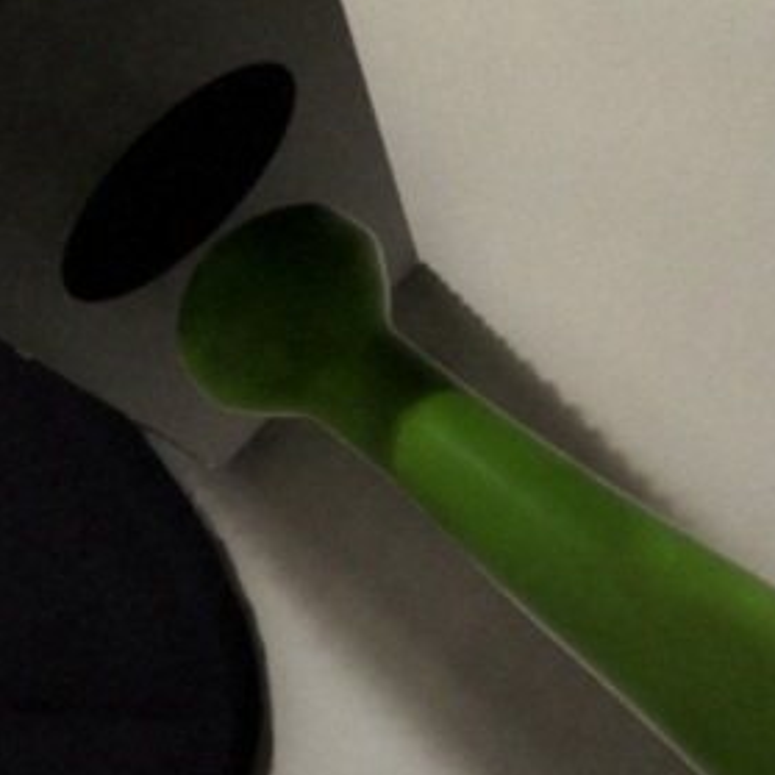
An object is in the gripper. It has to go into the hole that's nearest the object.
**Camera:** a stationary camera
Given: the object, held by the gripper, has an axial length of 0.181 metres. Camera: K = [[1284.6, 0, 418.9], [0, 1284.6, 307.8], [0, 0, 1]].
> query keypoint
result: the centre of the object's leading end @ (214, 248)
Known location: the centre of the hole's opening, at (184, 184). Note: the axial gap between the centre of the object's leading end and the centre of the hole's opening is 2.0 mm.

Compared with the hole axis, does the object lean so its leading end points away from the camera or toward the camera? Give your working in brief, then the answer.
If it were straight, the object would be seen about 67° from end-on
It's seen about 71° from end-on
Its back end leans 71 - 67 = 4° away from the camera, so its leading end points toward the camera
=> toward
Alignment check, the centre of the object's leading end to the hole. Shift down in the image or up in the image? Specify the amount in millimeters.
up, 2.3 mm
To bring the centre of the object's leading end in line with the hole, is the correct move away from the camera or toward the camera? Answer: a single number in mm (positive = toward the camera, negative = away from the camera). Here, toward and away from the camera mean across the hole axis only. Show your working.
Leading end at (214, 248), hole at (184, 184)
Gap along the axis ≈ 2.0 mm
Pushed straight in, it lands at (200, 234)
Its miss has a component of 45.2 px away from the camera
Scale that way ≈ 4.78 px/mm
Offset = 45.2 / 4.78 = 9.5 mm
=> +9.5
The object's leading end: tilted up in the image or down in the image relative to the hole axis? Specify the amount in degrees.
0 degrees
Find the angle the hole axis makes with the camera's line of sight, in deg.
65 degrees
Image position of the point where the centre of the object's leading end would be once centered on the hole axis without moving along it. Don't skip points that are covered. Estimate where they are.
(200, 199)
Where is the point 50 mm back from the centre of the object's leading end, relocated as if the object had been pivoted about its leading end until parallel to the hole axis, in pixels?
(637, 636)
